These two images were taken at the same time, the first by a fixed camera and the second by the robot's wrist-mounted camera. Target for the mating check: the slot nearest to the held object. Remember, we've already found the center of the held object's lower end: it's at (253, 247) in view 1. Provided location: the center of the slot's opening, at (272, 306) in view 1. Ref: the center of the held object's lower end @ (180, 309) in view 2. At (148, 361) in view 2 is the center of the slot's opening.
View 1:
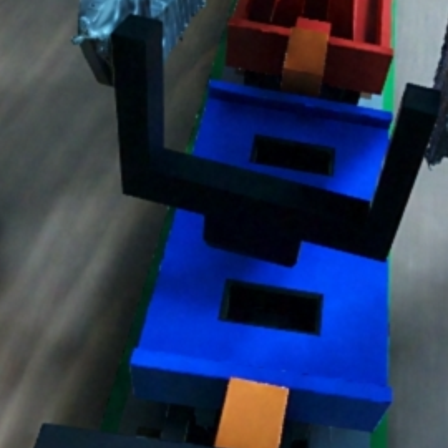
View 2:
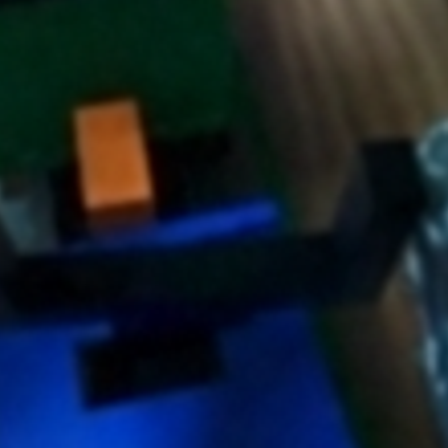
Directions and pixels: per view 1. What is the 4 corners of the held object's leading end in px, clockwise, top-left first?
(214, 224), (301, 247), (293, 271), (203, 247)

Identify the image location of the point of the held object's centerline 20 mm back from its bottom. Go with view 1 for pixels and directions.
(263, 173)

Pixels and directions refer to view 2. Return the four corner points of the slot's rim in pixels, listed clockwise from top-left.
(79, 347), (205, 318), (219, 375), (88, 405)

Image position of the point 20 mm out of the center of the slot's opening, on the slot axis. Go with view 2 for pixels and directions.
(135, 310)

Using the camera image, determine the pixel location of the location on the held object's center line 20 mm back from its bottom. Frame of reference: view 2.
(175, 262)

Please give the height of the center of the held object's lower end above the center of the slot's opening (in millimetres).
19.7

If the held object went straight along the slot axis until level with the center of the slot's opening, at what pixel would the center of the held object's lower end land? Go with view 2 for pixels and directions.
(187, 359)

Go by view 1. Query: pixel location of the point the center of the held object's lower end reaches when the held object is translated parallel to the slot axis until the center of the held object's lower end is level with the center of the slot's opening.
(246, 298)

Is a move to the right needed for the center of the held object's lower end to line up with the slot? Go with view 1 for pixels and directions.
yes

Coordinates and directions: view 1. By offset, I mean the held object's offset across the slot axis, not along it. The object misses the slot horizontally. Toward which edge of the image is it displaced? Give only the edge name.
left

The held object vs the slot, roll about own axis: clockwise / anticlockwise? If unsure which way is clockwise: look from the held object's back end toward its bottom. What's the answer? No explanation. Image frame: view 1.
clockwise

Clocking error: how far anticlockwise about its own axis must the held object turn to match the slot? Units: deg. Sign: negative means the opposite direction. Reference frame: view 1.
8

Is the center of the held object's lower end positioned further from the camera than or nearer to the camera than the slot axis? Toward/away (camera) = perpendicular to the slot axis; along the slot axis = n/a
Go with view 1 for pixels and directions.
further

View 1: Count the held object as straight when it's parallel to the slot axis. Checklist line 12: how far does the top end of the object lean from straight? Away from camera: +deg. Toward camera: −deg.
7°

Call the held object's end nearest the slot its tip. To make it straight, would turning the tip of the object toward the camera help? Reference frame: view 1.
No
